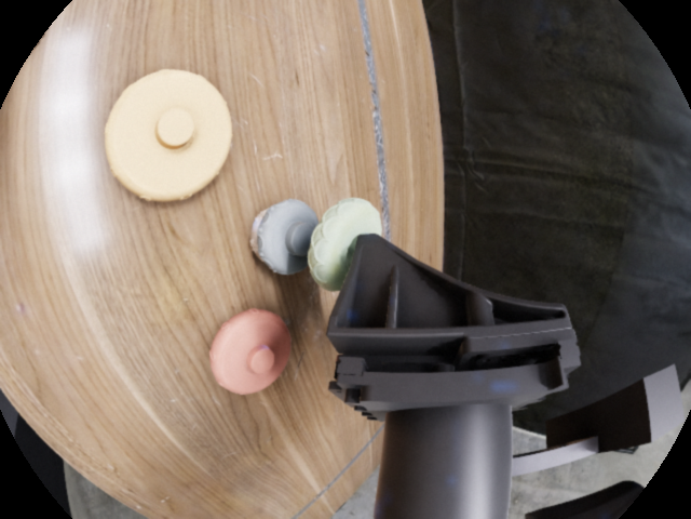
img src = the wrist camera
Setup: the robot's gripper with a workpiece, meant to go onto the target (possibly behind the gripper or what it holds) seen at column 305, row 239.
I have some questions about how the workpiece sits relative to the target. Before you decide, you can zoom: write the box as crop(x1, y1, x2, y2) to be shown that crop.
crop(280, 170, 410, 300)
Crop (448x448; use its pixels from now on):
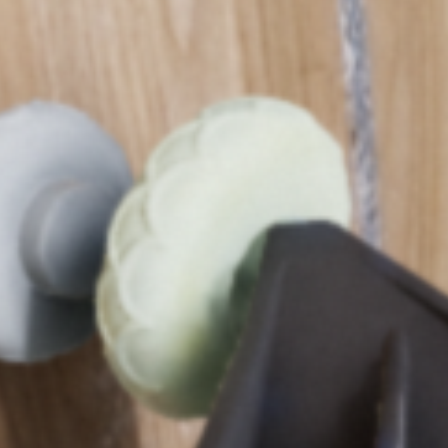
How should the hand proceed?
Tilt the workpiece's rear end 11 degrees toward the top of the picture and 4 degrees to the near side, pivoting on its leading end. Move the workpiece 2.7 mm toward the bottom of the picture and 5.4 mm to the near side. Then slide it straight on.
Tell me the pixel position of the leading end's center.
[204, 249]
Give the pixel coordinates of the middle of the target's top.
[87, 242]
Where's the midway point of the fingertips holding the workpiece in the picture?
[314, 275]
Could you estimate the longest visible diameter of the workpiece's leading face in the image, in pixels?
301
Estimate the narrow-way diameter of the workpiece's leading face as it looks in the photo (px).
178
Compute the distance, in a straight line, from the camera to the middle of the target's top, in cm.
20.1 cm
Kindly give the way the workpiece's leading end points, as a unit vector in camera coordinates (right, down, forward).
[-0.76, -0.37, 0.54]
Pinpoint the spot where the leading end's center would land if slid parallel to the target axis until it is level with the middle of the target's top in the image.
[107, 233]
